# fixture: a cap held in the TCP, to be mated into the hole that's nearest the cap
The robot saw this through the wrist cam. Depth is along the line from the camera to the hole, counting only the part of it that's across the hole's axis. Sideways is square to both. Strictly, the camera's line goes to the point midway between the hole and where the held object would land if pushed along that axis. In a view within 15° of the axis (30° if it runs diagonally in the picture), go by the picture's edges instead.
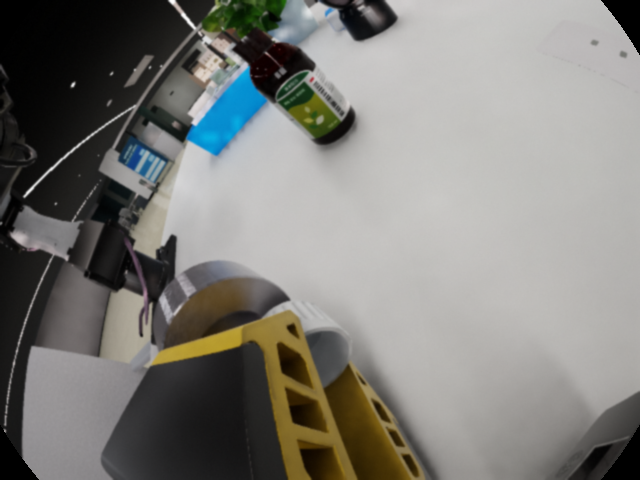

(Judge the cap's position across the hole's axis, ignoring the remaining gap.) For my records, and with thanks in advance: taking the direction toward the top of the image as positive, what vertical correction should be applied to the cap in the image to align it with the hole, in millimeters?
-18.2 mm

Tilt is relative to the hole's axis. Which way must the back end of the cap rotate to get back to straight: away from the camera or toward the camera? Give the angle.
Away from the camera, 5°

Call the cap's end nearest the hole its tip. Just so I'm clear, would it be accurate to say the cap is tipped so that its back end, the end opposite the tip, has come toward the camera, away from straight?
Yes

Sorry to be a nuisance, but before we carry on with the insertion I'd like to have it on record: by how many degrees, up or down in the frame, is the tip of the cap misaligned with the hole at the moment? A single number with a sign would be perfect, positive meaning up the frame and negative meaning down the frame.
+13°

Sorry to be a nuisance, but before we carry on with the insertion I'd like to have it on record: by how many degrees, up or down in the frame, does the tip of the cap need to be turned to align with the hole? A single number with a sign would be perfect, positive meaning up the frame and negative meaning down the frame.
-13°

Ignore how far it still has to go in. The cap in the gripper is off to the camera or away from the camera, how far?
Away from the camera, 9.6 mm.
